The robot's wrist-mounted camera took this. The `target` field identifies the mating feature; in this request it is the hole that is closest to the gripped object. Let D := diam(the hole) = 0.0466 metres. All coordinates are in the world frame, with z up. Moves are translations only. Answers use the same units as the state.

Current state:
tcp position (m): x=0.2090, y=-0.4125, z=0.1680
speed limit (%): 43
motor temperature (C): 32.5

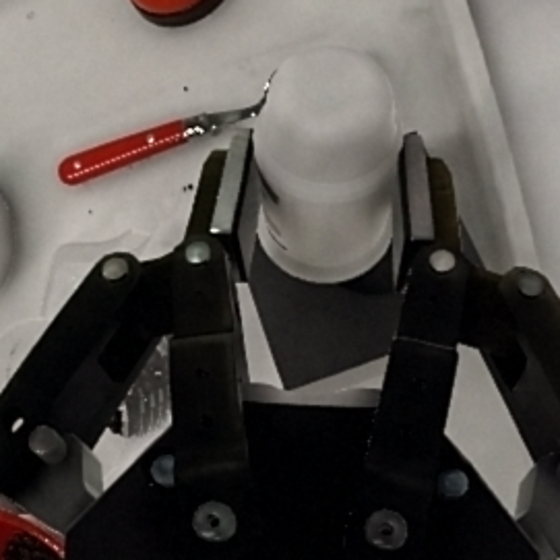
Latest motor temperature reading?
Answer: 32.5 C
